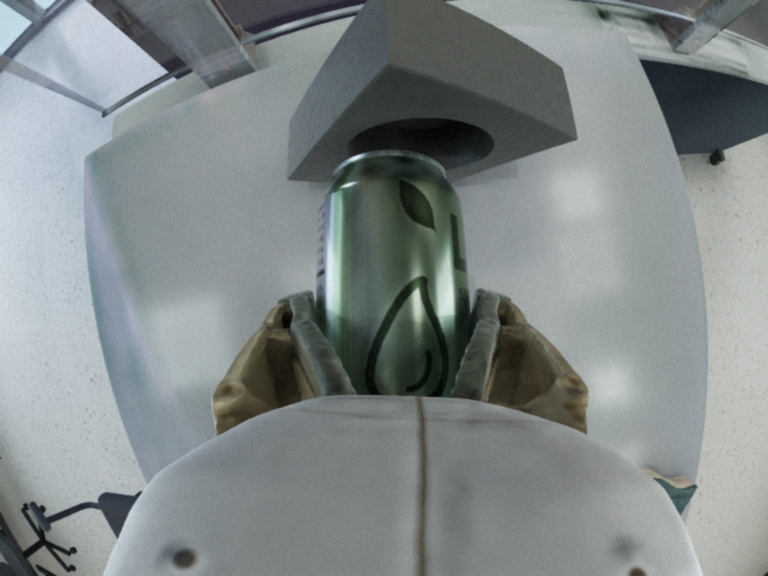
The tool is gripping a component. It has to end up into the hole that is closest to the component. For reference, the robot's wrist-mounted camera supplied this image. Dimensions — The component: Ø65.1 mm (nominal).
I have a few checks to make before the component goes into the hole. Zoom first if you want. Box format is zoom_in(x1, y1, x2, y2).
zoom_in(130, 100, 540, 510)
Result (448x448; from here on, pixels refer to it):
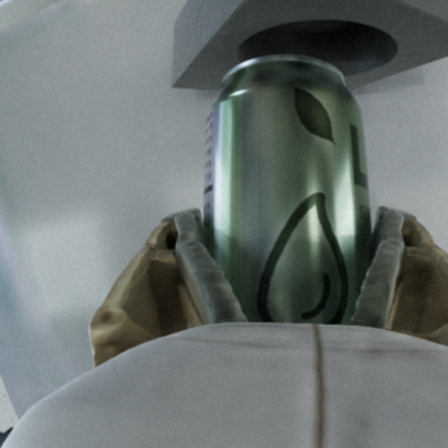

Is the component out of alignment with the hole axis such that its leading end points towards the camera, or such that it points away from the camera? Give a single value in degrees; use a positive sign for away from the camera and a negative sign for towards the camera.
+11

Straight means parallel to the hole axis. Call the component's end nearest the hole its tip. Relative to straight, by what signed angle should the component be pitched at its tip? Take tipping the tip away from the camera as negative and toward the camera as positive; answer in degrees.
+11°

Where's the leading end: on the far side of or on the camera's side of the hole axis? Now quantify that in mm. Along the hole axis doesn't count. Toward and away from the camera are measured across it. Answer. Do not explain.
1.6 mm to the camera's side

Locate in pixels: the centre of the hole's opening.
(317, 54)

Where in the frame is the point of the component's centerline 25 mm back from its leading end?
(284, 139)

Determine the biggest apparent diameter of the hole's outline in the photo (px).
161

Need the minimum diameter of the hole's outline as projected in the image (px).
58

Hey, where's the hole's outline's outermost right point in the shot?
(396, 54)

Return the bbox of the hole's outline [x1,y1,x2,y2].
[237, 19, 398, 78]

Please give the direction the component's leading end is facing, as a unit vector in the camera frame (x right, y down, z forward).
[-0.02, -0.99, 0.16]

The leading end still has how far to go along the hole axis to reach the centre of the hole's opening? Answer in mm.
14.6 mm

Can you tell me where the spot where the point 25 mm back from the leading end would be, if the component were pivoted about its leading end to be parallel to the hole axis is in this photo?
(284, 142)

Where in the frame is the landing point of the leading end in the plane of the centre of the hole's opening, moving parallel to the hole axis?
(282, 54)

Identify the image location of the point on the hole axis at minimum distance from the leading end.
(319, 85)
